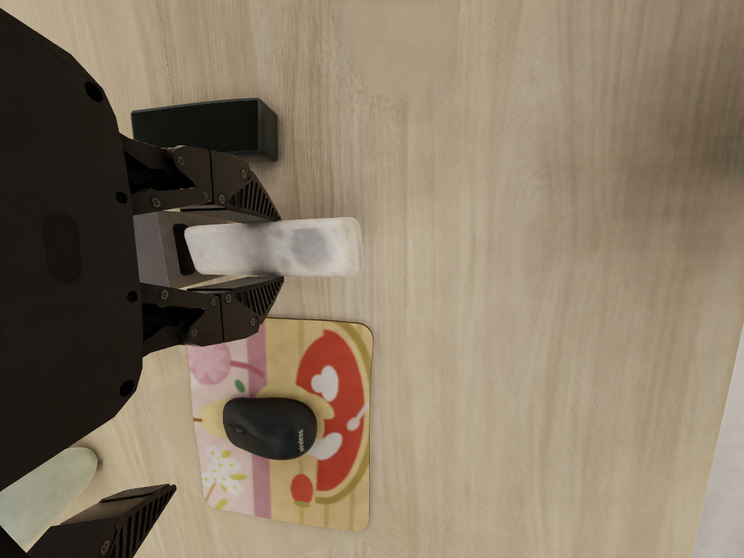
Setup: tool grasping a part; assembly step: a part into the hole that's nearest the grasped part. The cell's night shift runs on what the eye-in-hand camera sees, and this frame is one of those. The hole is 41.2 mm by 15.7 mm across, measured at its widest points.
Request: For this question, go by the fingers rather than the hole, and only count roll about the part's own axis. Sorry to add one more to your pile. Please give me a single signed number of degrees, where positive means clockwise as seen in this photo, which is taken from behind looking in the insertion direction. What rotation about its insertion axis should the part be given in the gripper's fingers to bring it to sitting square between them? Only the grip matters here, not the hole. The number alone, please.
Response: 15
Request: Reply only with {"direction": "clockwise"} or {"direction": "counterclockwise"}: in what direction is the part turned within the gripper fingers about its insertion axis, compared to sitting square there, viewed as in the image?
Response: {"direction": "counterclockwise"}
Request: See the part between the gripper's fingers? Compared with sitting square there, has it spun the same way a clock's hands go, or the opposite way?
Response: It has spun the opposite way to a clock's hands, by 15°.
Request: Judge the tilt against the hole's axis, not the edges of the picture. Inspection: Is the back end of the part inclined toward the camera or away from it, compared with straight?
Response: The back end is inclined 12° toward the camera.
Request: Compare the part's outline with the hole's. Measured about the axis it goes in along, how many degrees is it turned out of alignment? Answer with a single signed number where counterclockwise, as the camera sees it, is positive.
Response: +10 degrees
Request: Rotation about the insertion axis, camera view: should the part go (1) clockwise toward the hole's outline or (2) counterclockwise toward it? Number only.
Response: 1
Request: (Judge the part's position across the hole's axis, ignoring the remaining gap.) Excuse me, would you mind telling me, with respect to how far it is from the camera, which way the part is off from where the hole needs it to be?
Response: Too far from the camera
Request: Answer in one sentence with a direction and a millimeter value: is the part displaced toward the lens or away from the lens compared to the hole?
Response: It is displaced 5.4 mm away from the lens.
